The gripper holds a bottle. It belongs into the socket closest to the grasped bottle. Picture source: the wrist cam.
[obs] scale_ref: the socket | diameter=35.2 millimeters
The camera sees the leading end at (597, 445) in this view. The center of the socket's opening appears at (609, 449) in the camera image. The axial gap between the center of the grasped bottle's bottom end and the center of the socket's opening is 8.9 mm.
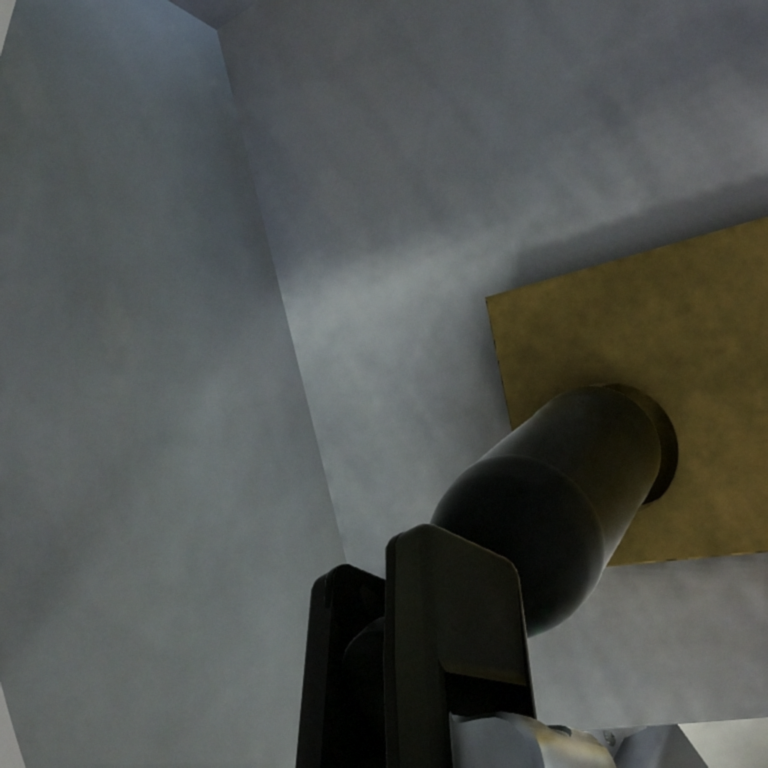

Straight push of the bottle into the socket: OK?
Not yet. Tilt the bottle's tail end 13.9 degrees up in the image, pivoting on its leading end. Shift the bottle 0.12 cm right and 0.14 cm down in the image. Then push it straight in.
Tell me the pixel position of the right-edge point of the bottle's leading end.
(663, 448)
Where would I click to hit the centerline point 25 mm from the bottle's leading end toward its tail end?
(568, 479)
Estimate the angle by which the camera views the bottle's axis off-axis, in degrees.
23.4
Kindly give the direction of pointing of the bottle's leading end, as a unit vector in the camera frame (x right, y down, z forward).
[0.50, -0.24, 0.83]
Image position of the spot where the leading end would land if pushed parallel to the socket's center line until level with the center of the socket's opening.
(604, 443)
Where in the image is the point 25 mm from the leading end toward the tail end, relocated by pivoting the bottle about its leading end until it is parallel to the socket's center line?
(570, 453)
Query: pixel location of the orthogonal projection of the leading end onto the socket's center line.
(601, 451)
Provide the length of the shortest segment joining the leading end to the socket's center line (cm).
0.18
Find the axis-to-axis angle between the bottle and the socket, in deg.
14.0
